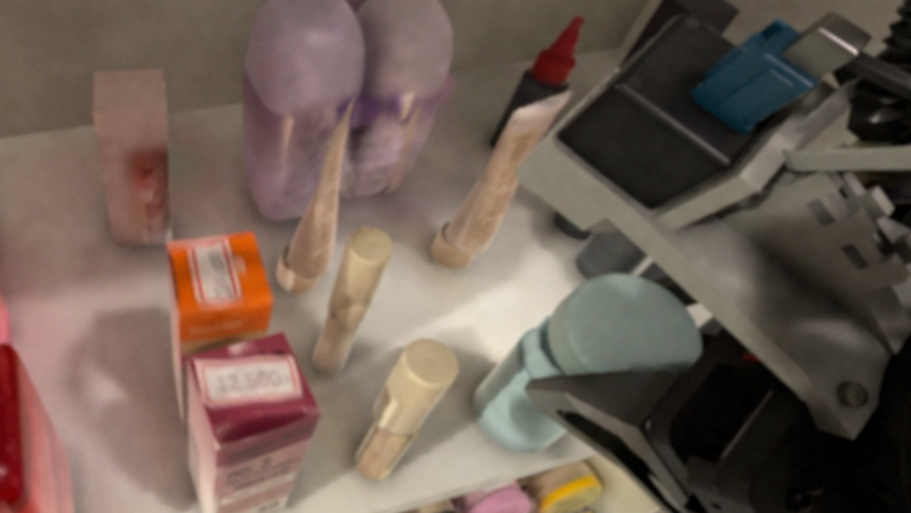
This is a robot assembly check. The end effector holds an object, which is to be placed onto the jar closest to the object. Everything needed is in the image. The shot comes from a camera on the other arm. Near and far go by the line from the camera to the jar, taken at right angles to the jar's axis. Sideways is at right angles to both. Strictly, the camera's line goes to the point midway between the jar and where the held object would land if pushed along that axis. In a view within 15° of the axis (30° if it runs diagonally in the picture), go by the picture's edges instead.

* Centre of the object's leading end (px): (609, 343)
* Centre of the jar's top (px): (579, 349)
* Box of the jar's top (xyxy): [536, 313, 624, 388]
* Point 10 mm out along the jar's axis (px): (592, 337)
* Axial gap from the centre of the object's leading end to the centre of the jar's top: 34.3 mm
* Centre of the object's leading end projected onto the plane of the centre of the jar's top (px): (563, 386)
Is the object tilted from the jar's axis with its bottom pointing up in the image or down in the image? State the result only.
Up
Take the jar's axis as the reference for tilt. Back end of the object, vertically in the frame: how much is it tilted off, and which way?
6°, down
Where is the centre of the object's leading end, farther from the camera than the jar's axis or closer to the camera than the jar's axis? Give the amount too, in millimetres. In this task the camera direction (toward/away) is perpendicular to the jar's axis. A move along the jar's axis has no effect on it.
20.8 mm closer
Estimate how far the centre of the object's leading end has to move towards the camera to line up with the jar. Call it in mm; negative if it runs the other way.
-20.8
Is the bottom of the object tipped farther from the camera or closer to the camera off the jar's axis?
Farther
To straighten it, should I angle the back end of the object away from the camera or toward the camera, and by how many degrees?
Away from the camera, 14 degrees
